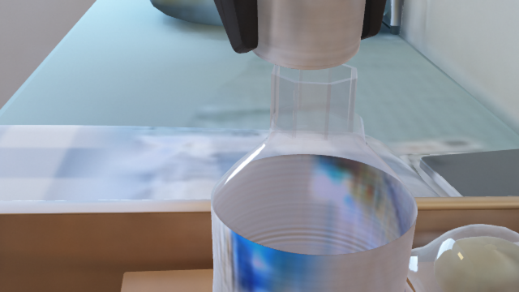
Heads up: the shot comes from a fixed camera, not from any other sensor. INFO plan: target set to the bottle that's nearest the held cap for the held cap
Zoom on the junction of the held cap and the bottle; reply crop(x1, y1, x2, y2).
crop(200, 0, 430, 230)
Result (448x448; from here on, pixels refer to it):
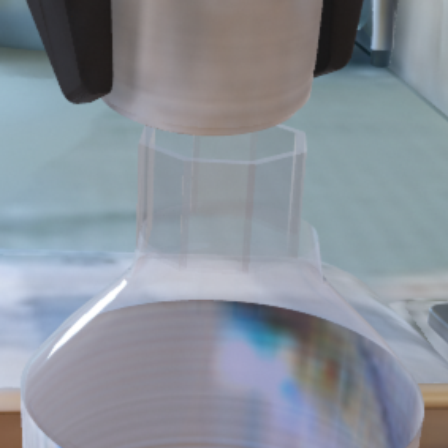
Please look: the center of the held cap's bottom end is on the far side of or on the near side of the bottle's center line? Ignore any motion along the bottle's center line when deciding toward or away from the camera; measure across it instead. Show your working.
Bottom at [198, 93], bottle at [223, 137]
Gap along the axis ≈ 6.6 mm
Pushed straight on, it lands at [196, 141]
Its miss has a component of 4.6 px to the near side
Scale that way ≈ 2.15 px/mm
Offset = 4.6 / 2.15 = 2.1 mm
Answer: near side
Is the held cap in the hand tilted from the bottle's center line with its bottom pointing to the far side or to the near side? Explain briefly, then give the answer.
If it were straight, the held cap would be seen about 75° from end-on
It's seen about 66° from end-on
Its back end leans 75 - 66 = 9° to the near side, so its bottom points to the far side
Answer: far side
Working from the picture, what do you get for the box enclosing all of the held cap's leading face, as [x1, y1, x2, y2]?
[96, 54, 299, 139]
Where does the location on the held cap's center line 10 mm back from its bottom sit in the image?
[205, 22]
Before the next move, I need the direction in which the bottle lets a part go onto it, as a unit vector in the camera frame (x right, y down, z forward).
[-0.02, 0.91, 0.41]
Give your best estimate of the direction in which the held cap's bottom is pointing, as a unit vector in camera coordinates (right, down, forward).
[-0.05, 0.83, 0.55]
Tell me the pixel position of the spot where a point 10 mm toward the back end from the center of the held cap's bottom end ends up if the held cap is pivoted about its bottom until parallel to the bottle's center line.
[201, 18]
